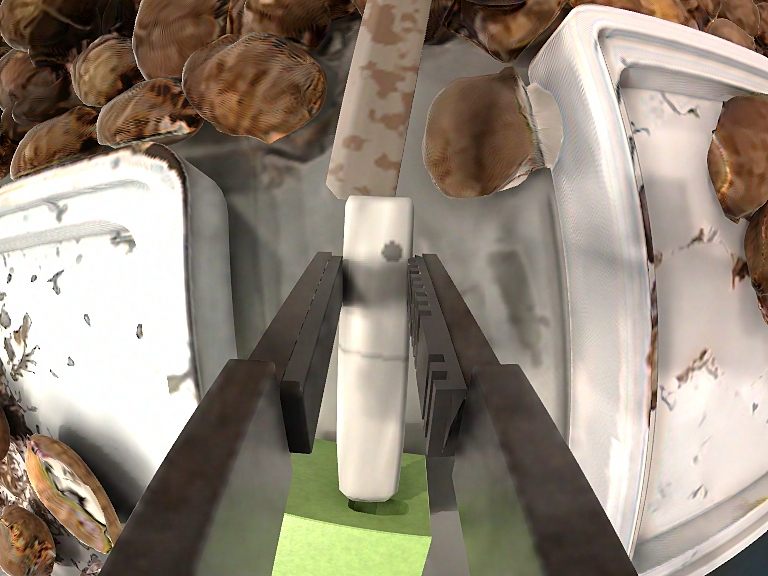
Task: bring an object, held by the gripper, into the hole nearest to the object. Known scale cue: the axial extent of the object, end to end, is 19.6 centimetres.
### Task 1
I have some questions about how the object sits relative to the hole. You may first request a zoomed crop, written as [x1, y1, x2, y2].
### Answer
[220, 260, 490, 530]
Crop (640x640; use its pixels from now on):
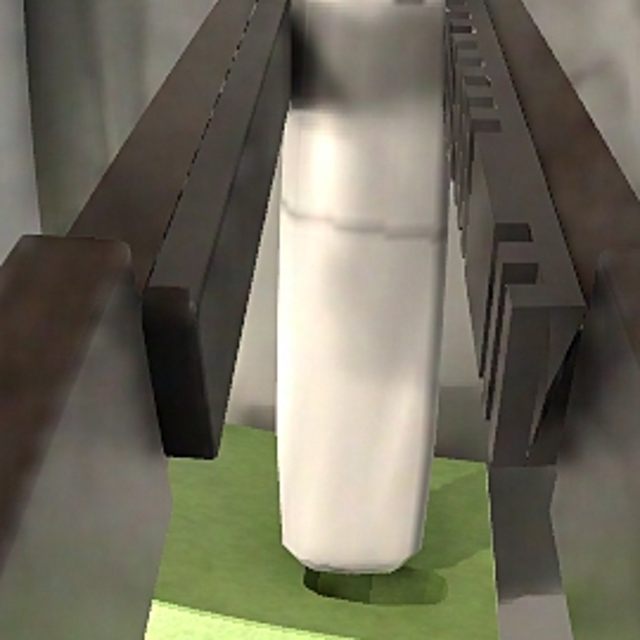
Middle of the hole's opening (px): [376, 583]
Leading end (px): [351, 564]
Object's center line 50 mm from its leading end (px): [365, 269]
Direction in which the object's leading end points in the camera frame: [-0.05, 0.96, 0.27]
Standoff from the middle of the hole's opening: 0.0014 m
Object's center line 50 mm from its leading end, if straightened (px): [399, 239]
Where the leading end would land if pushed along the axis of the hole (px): [350, 571]

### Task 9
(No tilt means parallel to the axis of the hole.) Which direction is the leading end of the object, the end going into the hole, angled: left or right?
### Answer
right

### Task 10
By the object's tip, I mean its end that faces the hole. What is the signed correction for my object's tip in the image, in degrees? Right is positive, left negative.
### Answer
-4°

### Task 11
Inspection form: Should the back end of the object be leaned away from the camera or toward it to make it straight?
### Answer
The back end should be leaned 13° away from the camera.

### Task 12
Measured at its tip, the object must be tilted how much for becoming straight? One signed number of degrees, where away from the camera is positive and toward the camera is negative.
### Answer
-13°

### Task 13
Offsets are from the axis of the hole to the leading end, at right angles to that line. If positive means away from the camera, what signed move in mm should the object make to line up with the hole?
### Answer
-1.9 mm

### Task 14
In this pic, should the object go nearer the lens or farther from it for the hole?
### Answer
Nearer
